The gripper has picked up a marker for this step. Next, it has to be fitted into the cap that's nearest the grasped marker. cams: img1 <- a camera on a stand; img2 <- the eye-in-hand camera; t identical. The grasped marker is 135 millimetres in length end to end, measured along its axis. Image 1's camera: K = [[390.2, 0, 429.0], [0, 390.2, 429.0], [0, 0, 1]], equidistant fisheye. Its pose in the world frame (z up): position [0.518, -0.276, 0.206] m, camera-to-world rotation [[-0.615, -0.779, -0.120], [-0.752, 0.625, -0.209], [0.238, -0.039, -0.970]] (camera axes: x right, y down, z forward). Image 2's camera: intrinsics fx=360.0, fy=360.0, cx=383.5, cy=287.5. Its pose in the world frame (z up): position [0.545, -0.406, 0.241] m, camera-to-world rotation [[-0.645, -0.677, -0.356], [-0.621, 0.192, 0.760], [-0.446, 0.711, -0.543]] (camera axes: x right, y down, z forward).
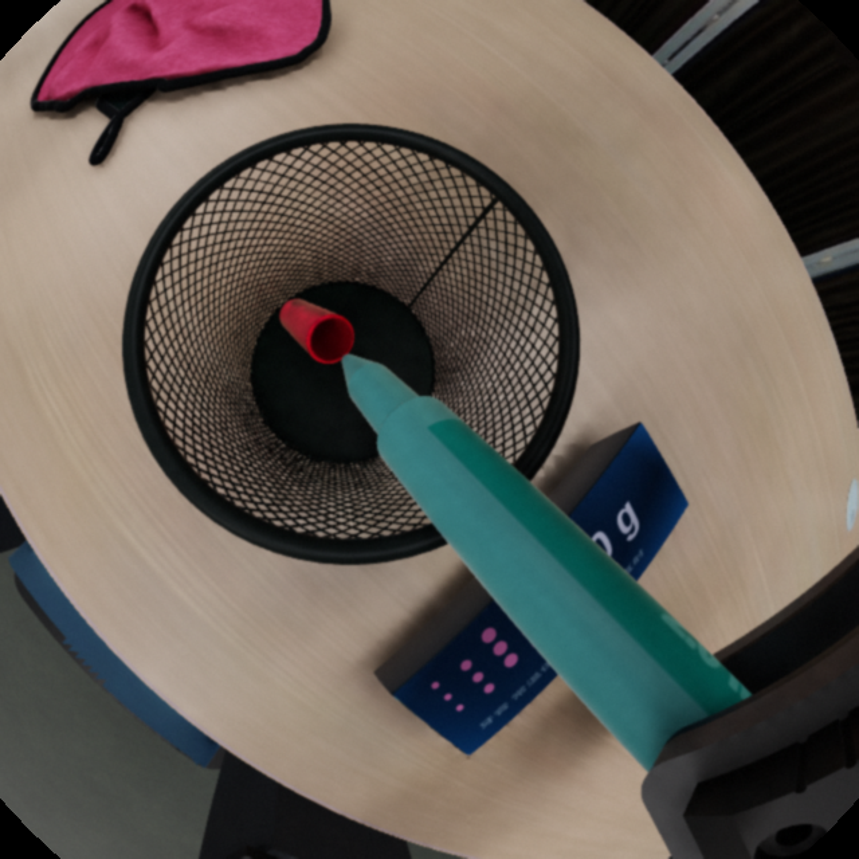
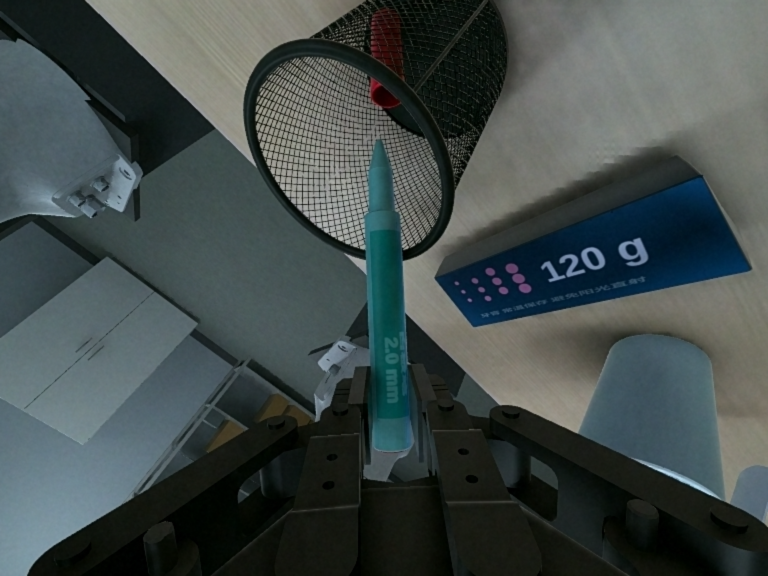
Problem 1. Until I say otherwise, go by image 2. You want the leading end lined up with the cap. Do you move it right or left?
right

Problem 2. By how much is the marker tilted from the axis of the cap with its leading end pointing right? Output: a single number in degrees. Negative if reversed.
-1

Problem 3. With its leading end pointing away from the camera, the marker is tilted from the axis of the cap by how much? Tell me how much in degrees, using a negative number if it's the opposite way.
-7

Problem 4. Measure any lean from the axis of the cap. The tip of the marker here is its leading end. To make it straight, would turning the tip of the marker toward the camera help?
No
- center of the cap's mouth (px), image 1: (331, 339)
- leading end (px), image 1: (346, 358)
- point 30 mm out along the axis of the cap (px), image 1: (372, 368)
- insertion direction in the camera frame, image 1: [-0.56, -0.43, 0.71]
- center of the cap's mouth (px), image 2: (387, 95)
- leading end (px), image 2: (378, 141)
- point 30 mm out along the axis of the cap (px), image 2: (389, 152)
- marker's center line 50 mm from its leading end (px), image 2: (383, 248)
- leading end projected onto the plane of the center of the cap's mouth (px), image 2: (377, 96)
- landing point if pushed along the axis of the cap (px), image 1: (317, 337)
